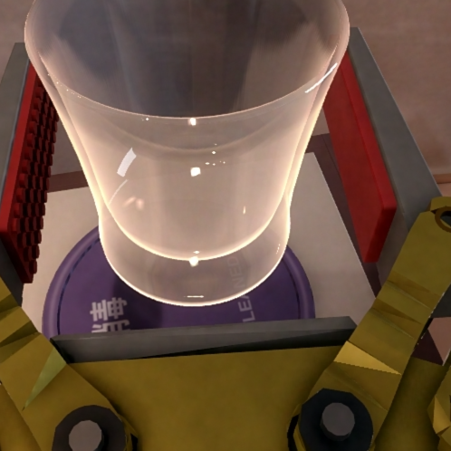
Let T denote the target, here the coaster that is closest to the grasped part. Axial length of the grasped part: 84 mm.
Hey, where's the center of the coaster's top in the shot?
(179, 304)

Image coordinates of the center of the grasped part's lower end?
(194, 225)

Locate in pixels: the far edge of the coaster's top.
(176, 198)

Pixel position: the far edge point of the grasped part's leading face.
(191, 157)

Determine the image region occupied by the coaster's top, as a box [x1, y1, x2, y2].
[41, 200, 313, 447]

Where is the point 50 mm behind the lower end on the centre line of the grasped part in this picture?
(191, 116)

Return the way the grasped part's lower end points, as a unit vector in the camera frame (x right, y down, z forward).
[-0.01, 0.67, 0.74]

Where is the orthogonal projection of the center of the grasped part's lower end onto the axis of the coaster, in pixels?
(178, 281)

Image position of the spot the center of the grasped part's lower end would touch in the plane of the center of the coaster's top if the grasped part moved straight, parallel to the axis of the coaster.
(195, 249)

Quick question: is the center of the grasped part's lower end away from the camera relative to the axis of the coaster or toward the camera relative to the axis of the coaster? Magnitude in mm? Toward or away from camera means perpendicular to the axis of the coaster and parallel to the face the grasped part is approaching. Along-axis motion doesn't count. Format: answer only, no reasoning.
away, 21 mm

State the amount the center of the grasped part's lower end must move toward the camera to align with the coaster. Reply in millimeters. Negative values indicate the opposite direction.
21

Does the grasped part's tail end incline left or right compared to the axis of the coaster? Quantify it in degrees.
0°

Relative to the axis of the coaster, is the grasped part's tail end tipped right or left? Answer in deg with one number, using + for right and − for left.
0

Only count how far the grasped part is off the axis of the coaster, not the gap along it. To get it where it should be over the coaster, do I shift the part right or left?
left
